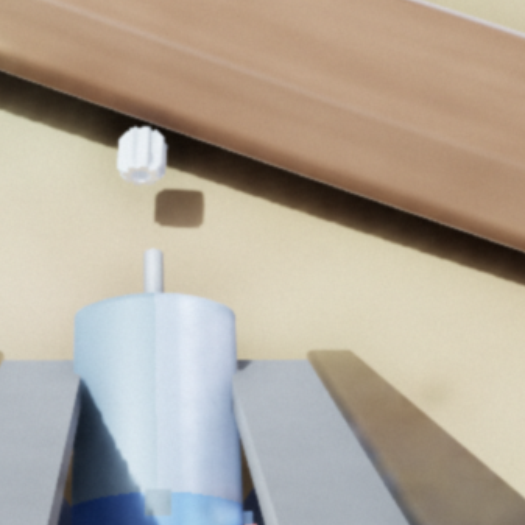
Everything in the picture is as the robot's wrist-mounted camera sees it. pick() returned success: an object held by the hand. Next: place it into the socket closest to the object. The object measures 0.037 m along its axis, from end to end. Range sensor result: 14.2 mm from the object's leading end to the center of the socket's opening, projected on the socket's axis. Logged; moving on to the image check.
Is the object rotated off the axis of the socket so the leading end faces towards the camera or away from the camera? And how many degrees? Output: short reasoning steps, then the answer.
Leading end at [153, 252]
20 mm back along its center line: [155, 439]
If it were straight, that would be at [141, 441]
The difference has a component of 3.0 px towards the camera
At about 3.94 px/mm, that's 3.0 / 3.94 = 0.8 mm
Its rear end leans asin(0.8 / 20) = 2° that way, so its leading end points away from the camera
Final answer: Away, 2 degrees
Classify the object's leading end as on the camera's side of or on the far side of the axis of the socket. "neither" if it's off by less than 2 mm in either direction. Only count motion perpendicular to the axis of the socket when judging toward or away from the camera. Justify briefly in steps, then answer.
Leading end at [153, 252], socket at [140, 176]
Gap along the axis ≈ 14.2 mm
Pushed straight in, it lands at [160, 130]
Its miss has a component of 47.0 px towards the camera
Scale that way ≈ 5.39 px/mm
Offset = 47.0 / 5.39 = 8.7 mm
Final answer: Camera's side
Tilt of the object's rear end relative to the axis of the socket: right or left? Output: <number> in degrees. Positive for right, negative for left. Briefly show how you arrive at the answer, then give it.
Leading end at [153, 252]
20 mm back along its center line: [155, 439]
If it were straight, that would be at [141, 441]
The difference has a component of 13.8 px right
At about 10.83 px/mm, that's 13.8 / 10.83 = 1.3 mm
Its rear end leans asin(1.3 / 20) = 4° that way, so its leading end points left
Final answer: 4
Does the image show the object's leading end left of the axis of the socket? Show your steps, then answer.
Leading end at [153, 252], socket at [140, 176]
Gap along the axis ≈ 14.2 mm
Pushed straight in, it lands at [160, 130]
Its miss has a component of 16.9 px right
Scale that way ≈ 9.51 px/mm
Offset = 16.9 / 9.51 = 1.8 mm
Final answer: No
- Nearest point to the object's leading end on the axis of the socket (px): [133, 292]
